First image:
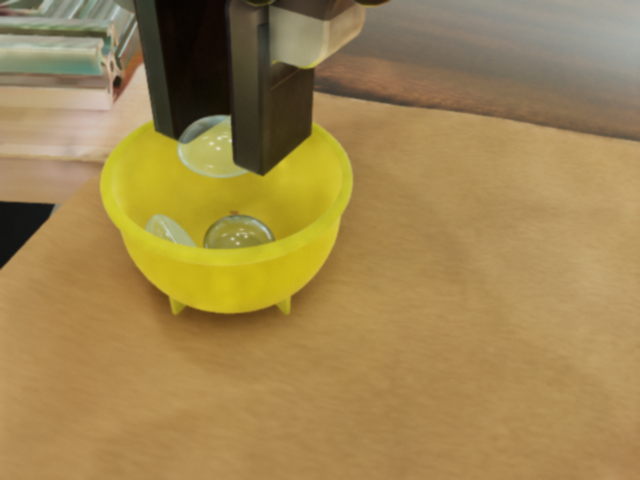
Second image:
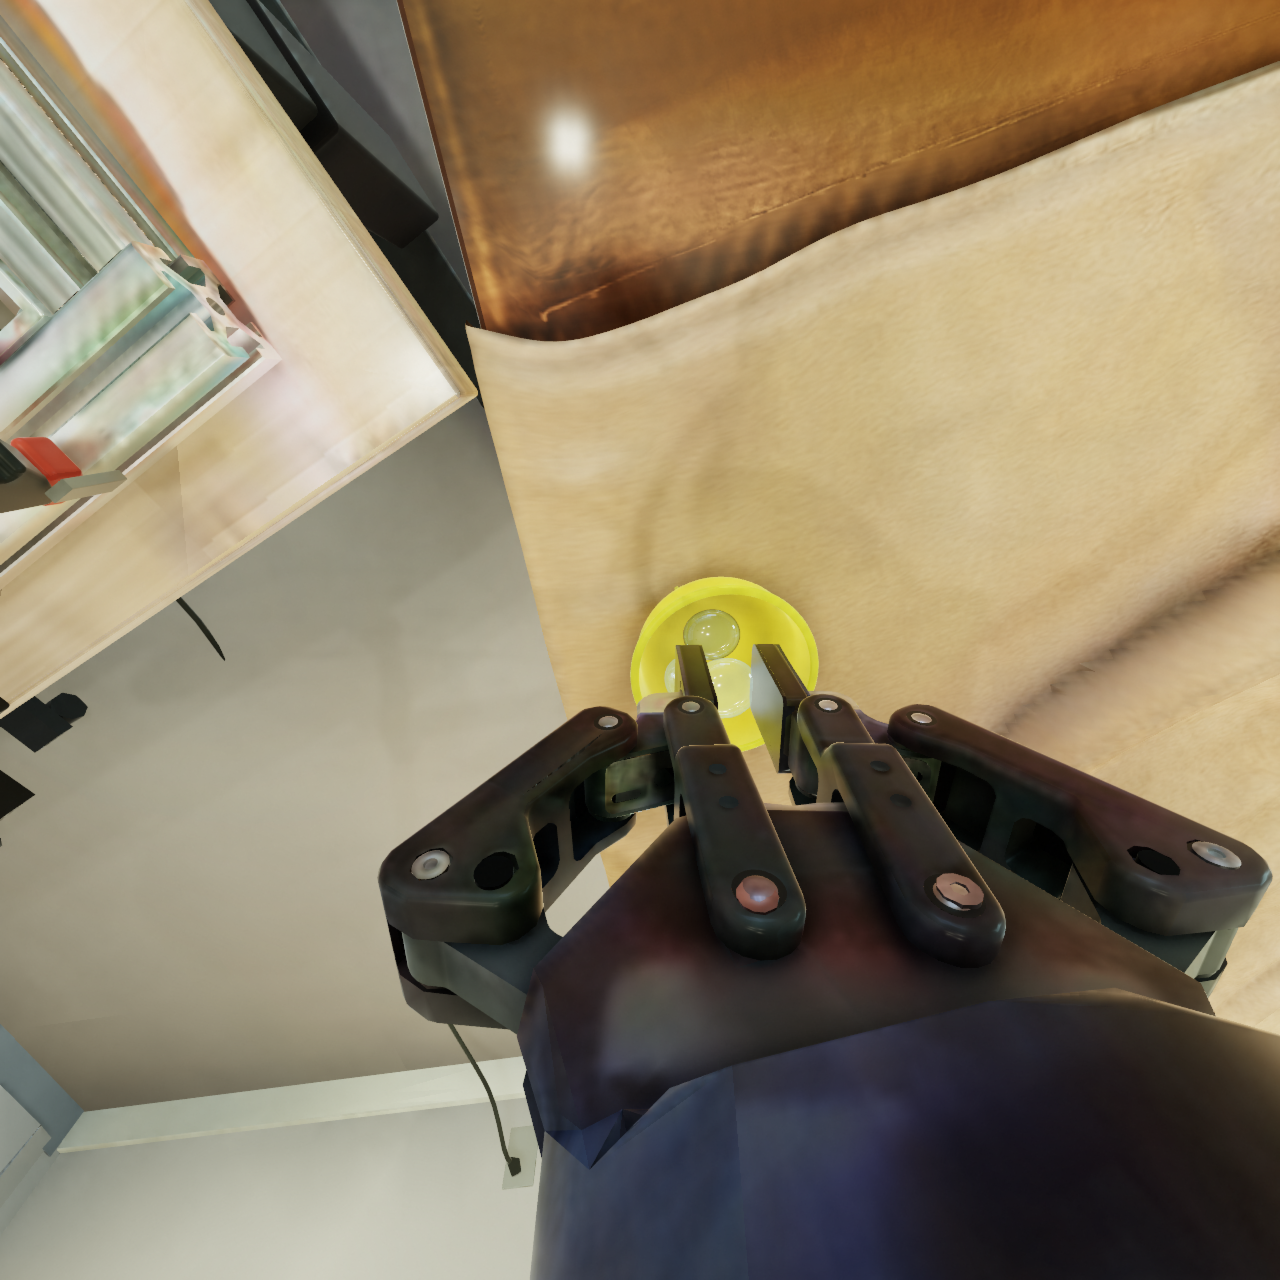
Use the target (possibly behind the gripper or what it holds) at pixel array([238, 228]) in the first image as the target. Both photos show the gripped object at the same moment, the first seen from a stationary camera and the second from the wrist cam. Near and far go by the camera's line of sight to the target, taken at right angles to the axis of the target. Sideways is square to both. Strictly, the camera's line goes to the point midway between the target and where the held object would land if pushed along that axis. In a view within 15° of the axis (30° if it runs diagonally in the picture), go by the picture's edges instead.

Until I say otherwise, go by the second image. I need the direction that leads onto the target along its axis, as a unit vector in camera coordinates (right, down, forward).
[-0.03, -0.40, 0.92]
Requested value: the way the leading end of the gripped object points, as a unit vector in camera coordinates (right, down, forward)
[-0.03, -0.40, 0.92]
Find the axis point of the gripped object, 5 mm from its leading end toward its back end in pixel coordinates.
(725, 692)
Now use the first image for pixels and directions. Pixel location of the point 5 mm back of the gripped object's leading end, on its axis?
(221, 138)
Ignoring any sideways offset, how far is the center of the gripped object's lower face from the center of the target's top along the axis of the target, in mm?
25.6 mm
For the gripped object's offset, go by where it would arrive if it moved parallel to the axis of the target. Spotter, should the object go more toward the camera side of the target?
No
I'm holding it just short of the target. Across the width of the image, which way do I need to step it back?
To the right.
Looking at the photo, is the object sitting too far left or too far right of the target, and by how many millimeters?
Too far left, 2.6 mm
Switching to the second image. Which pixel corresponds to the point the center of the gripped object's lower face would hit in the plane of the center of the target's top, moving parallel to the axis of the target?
(711, 650)
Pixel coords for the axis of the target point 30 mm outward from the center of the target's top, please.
(728, 681)
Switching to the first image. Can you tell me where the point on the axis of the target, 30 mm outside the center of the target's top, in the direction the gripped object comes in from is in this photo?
(232, 135)
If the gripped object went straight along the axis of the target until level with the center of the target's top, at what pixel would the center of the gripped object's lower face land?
(228, 233)
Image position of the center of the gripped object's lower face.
(222, 156)
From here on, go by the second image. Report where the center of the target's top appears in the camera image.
(713, 642)
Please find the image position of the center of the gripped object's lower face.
(723, 684)
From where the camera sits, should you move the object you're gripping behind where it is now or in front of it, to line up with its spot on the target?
In front
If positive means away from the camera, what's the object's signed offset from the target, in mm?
+2.7 mm
